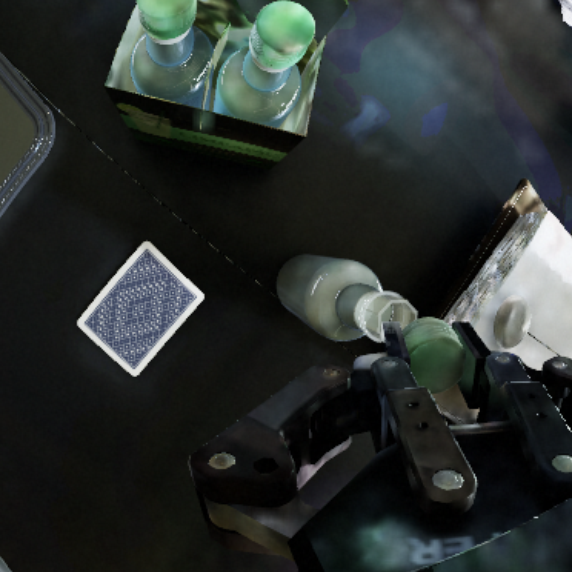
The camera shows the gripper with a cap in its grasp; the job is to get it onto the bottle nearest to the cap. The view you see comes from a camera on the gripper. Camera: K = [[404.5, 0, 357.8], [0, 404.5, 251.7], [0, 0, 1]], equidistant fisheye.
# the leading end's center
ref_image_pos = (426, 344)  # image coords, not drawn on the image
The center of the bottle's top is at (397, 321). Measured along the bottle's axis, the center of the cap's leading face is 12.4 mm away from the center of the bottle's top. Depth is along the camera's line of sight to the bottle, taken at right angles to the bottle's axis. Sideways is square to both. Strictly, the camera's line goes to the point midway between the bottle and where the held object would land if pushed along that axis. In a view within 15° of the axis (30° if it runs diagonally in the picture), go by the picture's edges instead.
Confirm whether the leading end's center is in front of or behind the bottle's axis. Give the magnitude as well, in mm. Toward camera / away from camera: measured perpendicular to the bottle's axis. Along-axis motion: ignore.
behind, 9.7 mm
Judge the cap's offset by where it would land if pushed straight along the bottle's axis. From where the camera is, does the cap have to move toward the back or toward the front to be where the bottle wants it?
front
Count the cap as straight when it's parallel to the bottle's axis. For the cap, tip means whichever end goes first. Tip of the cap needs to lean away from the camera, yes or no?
No
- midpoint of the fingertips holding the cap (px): (424, 343)
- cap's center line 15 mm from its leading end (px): (432, 361)
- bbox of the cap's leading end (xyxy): [396, 317, 454, 370]
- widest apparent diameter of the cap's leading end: 60 px
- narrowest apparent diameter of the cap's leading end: 52 px
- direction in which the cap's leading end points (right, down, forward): [-0.02, -0.22, 0.98]
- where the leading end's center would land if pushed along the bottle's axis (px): (411, 338)
